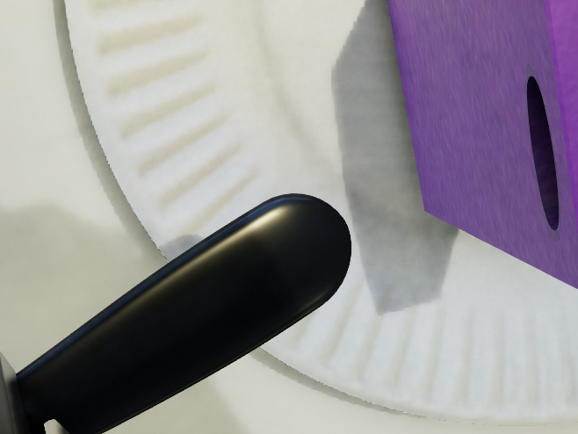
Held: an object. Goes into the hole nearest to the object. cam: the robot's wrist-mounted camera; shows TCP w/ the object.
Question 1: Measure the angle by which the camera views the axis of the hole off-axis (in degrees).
71 degrees
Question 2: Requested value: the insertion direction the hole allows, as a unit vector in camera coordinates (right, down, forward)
[0.97, -0.25, -0.06]
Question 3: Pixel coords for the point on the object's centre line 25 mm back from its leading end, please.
(212, 305)
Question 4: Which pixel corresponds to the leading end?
(343, 220)
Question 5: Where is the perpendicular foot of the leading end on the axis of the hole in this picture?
(340, 207)
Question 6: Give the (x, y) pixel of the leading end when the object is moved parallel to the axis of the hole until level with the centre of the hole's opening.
(545, 168)
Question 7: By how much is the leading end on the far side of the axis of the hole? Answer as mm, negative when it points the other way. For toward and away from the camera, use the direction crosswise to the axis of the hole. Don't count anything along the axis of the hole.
0.2
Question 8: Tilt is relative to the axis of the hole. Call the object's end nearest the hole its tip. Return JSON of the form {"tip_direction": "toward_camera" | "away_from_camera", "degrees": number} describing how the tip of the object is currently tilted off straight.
{"tip_direction": "away_from_camera", "degrees": 2}
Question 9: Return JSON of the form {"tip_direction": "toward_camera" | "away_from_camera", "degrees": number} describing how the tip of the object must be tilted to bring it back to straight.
{"tip_direction": "toward_camera", "degrees": 2}
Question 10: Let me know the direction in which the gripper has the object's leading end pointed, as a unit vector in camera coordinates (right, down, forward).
[0.84, -0.54, -0.05]
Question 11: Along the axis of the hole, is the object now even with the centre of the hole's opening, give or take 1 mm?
No
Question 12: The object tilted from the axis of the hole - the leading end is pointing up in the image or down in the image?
Up
